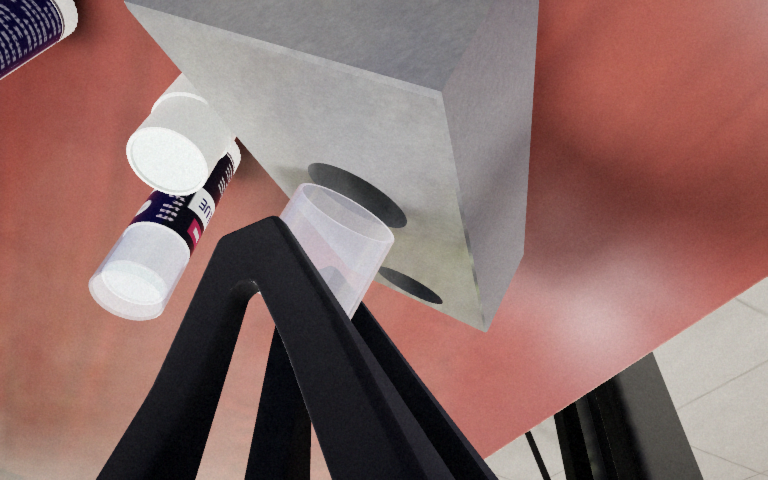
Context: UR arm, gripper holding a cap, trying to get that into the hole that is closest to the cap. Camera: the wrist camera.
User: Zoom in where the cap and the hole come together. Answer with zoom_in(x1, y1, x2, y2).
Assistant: zoom_in(270, 130, 460, 320)
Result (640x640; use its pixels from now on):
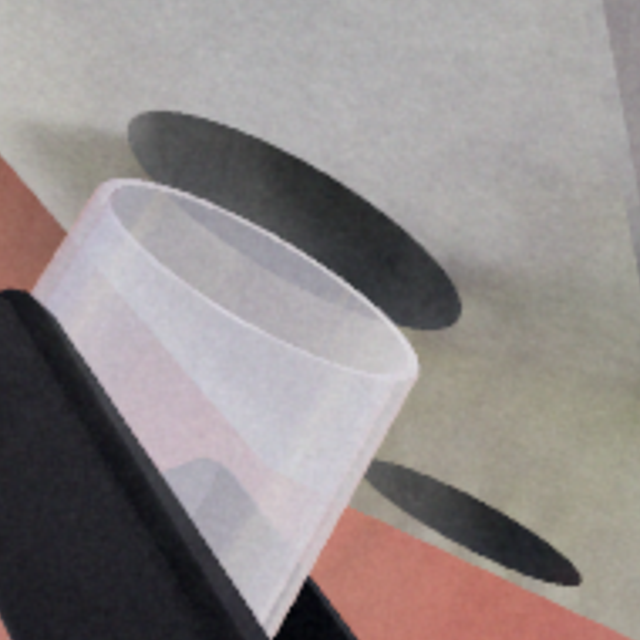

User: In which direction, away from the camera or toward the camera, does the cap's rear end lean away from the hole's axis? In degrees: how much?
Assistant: 0 degrees

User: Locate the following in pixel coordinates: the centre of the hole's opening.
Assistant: (292, 226)

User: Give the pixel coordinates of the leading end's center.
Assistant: (258, 284)

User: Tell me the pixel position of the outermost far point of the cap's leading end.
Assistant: (237, 320)

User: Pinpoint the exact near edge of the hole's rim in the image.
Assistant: (324, 172)

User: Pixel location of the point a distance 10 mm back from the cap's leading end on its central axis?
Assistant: (184, 409)

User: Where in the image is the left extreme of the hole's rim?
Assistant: (126, 127)

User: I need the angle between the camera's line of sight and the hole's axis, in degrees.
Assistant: 73

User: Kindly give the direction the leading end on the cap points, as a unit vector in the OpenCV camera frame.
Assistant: [0.47, -0.85, 0.24]

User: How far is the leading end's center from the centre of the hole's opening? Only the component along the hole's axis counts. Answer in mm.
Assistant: 4.3 mm

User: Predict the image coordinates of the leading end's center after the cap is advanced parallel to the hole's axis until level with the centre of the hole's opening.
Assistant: (288, 232)
